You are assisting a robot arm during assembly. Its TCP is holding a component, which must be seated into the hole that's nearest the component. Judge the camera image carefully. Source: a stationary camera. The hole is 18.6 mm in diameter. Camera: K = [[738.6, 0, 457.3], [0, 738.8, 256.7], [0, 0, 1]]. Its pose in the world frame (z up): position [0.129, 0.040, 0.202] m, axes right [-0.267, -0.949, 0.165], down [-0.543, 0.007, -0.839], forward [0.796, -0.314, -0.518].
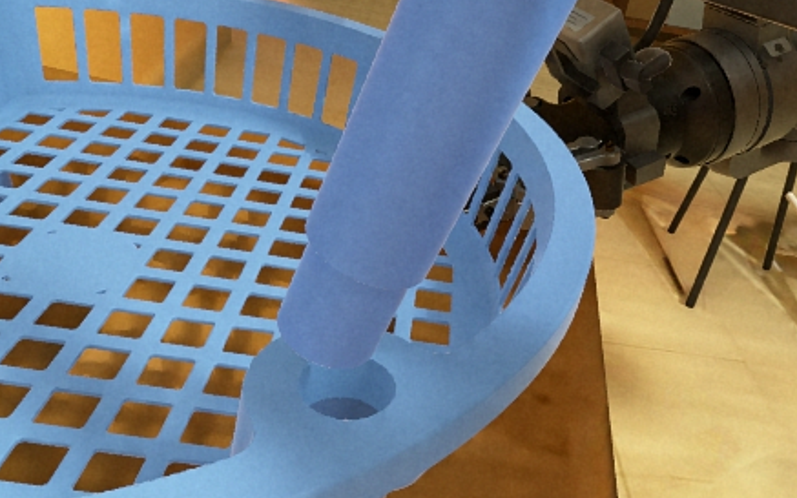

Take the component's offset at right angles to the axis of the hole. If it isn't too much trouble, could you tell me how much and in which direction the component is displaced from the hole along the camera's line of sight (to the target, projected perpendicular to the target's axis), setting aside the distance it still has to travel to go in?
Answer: 6 mm toward the camera
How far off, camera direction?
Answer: 6 mm too close to the camera.
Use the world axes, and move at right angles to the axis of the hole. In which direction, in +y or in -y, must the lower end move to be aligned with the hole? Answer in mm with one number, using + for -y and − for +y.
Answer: 6
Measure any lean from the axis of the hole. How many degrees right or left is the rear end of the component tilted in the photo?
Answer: 16° right.
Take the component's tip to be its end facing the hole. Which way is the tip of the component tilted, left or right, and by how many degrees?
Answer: Left, 16 degrees
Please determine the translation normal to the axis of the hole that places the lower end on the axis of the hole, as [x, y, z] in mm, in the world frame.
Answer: [5.0, -6.0, 0.0]
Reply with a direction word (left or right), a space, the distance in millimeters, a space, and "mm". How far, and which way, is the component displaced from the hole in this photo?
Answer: left 5 mm
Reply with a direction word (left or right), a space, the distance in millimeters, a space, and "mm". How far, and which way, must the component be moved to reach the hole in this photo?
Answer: right 5 mm
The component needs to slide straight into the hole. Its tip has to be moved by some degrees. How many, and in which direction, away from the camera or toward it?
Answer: 2 degrees, toward the camera.
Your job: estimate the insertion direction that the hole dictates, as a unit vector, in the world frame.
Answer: [0.00, 0.00, -1.00]
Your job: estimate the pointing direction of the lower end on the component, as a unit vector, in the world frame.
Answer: [0.08, 0.26, -0.96]
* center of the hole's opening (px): [347, 384]
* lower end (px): [325, 334]
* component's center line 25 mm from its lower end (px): [379, 222]
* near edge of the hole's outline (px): [344, 419]
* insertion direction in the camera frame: [-0.17, 0.84, 0.52]
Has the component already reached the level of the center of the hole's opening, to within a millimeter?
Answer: no
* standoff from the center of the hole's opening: 17 mm
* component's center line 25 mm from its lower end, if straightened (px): [336, 210]
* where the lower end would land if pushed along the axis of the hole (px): [318, 405]
